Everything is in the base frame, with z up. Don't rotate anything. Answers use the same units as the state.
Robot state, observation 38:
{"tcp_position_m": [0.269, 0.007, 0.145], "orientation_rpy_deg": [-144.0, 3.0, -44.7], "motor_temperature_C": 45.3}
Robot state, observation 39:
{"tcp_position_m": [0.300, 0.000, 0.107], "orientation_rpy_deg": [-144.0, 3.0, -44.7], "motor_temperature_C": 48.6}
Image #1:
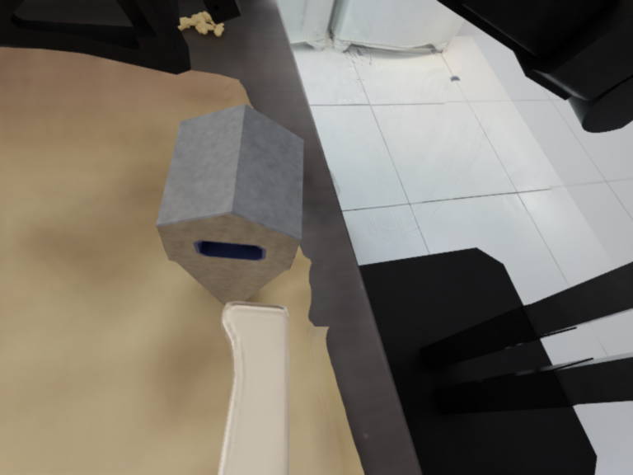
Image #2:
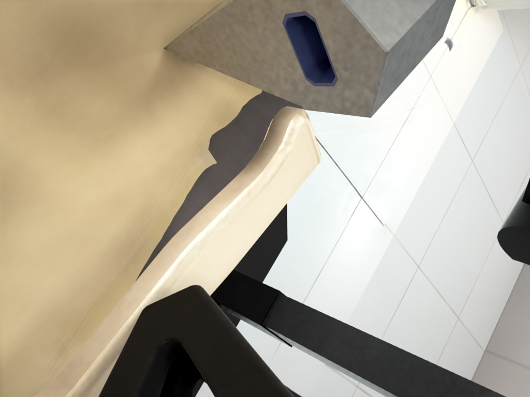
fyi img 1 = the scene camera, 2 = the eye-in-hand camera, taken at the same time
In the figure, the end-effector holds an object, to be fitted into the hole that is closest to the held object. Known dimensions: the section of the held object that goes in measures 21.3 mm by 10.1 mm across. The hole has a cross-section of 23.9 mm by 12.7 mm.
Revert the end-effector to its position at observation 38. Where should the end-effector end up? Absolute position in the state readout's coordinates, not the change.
[0.269, 0.007, 0.145]
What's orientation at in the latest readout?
[-144.0, 3.0, -44.7]
